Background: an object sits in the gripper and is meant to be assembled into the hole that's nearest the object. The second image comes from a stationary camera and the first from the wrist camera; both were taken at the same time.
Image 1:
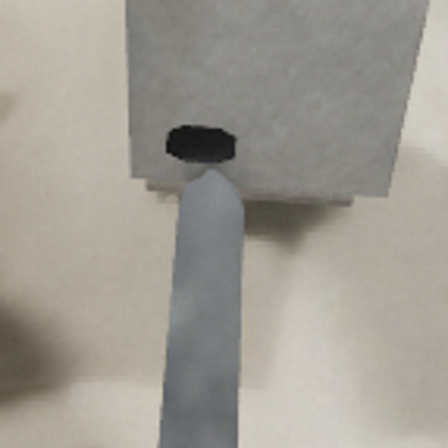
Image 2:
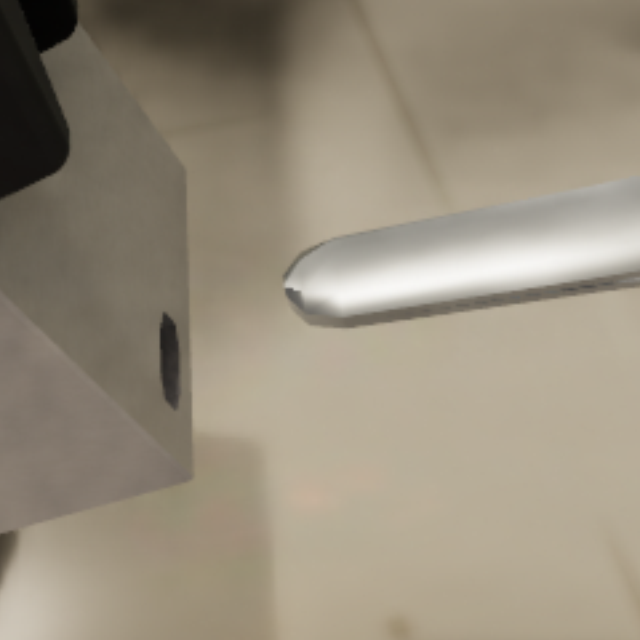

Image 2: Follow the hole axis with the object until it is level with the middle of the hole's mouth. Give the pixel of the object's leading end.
(159,332)

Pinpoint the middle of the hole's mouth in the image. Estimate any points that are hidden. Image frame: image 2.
(170,360)

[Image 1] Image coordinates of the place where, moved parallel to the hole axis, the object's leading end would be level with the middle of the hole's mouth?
(215,126)

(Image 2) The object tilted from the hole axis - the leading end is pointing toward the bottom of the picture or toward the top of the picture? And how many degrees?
8° up

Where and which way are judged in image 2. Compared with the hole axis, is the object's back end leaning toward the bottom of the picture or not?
Yes

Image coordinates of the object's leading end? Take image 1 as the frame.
(212,183)

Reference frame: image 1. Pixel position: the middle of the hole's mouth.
(201,144)

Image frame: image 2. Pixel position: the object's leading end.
(287,291)

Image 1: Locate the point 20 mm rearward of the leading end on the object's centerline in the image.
(206,289)

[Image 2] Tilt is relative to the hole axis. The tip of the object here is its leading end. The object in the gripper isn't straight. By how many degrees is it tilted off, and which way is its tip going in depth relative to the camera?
9°, tip toward the camera

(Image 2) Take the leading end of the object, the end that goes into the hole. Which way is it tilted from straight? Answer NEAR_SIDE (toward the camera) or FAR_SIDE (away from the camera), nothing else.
NEAR_SIDE

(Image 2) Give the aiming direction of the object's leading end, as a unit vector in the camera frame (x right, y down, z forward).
[-0.98, 0.16, 0.15]

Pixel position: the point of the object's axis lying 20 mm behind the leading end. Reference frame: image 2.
(467,260)

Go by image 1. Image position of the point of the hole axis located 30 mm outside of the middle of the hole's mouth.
(194,253)

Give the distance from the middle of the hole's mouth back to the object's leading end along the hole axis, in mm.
16.0

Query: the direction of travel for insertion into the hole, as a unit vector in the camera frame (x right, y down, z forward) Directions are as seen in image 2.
[-0.91, 0.27, 0.32]

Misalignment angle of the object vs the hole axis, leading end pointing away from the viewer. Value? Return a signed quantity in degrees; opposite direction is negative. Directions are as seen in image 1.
-12

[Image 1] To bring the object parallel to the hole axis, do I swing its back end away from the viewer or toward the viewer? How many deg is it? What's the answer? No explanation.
12° toward

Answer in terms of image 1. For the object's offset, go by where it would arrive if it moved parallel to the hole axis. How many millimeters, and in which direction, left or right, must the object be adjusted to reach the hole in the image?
2.4 mm, left
